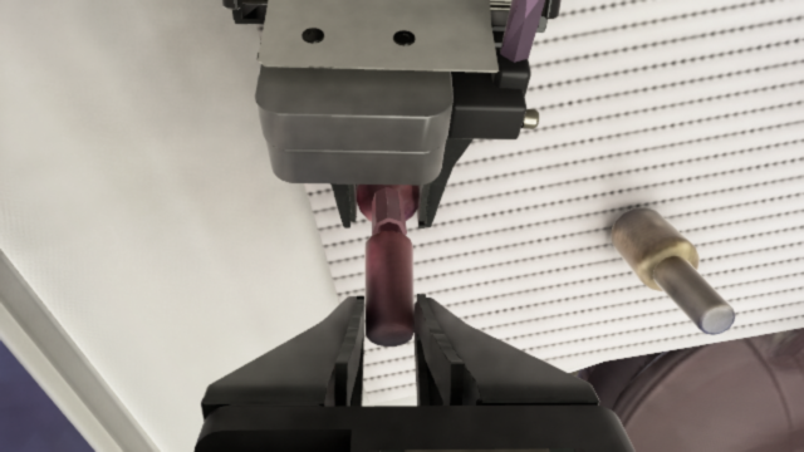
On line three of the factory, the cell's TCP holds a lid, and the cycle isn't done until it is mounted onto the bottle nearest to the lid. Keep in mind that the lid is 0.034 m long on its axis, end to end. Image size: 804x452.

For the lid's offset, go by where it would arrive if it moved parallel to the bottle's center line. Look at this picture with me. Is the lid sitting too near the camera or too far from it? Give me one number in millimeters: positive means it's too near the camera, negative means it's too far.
+3.0 mm
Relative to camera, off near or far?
Near
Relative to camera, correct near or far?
Far
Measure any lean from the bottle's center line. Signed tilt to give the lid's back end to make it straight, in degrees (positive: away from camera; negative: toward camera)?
-26°
